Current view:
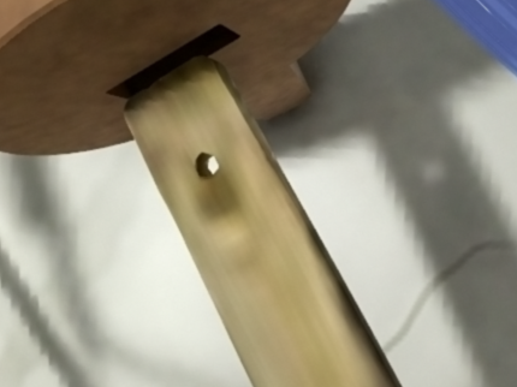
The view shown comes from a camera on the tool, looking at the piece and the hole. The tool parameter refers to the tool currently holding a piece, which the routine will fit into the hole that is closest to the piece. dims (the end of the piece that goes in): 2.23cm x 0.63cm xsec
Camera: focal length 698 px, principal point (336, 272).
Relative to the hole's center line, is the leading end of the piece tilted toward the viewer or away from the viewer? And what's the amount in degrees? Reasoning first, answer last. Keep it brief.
If it were straight, the piece would be seen about 70° from end-on
It's seen about 72° from end-on
Its rear end leans 72 - 70 = 2° away from the viewer, so its leading end points toward the viewer
Final answer: 2° toward
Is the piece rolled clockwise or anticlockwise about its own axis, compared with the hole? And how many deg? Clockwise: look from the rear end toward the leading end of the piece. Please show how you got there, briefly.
Across its leading end, its midline runs from (127, 101) to (210, 52)
Matched to the hole, that would run from (127, 101) to (210, 52)
So it's rolled about 0°
Final answer: 0°
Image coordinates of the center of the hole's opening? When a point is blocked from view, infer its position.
(173, 64)
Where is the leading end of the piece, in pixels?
(168, 77)
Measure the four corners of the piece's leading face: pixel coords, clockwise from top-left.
(119, 99), (204, 49), (217, 55), (135, 102)
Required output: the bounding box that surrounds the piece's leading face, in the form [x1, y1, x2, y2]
[119, 49, 217, 102]
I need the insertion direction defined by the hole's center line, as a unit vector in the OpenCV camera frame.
[-0.42, -0.91, 0.00]
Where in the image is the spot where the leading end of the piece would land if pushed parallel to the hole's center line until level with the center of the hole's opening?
(164, 69)
